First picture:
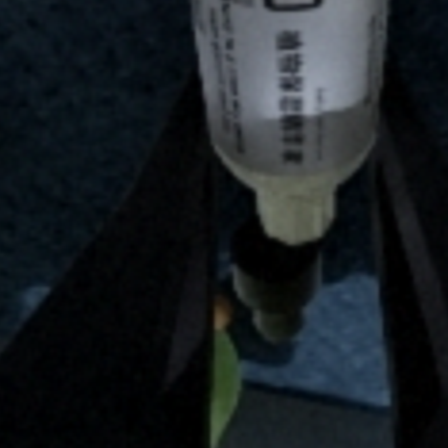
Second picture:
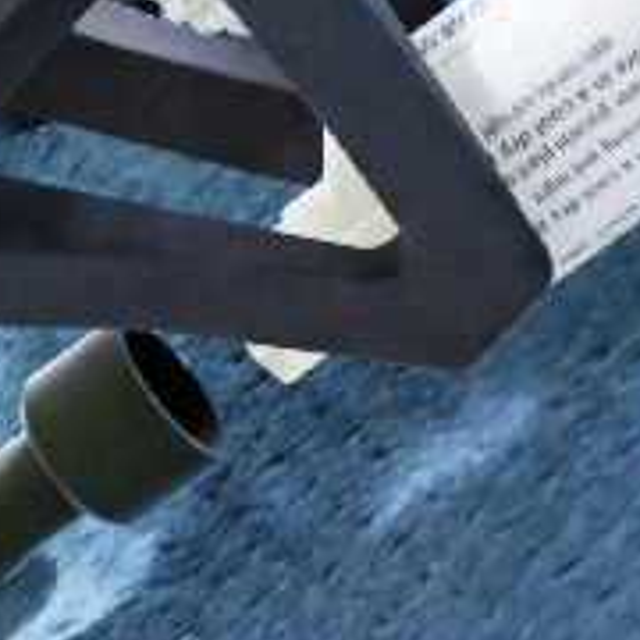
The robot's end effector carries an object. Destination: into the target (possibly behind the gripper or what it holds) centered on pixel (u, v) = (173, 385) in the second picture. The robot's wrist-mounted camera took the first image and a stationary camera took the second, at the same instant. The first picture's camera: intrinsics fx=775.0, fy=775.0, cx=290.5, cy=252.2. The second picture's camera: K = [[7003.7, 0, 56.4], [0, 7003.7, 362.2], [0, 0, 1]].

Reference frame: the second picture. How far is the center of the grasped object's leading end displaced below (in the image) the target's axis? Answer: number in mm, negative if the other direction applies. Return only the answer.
0

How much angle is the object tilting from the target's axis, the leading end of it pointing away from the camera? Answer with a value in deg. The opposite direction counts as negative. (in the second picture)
0

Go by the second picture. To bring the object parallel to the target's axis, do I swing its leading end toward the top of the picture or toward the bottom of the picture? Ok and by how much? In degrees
1° down

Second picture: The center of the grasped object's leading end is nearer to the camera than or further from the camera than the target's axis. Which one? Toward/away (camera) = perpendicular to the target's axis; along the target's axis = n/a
Nearer
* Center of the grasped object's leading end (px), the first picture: (296, 215)
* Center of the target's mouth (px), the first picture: (275, 245)
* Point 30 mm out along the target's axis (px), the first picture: (266, 134)
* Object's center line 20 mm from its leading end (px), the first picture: (293, 136)
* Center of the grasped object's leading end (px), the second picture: (253, 327)
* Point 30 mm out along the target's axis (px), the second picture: (409, 209)
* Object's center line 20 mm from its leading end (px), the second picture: (413, 209)
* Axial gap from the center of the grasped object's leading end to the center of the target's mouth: 12 mm
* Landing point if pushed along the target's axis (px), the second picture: (162, 394)
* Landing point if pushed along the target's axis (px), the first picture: (297, 253)
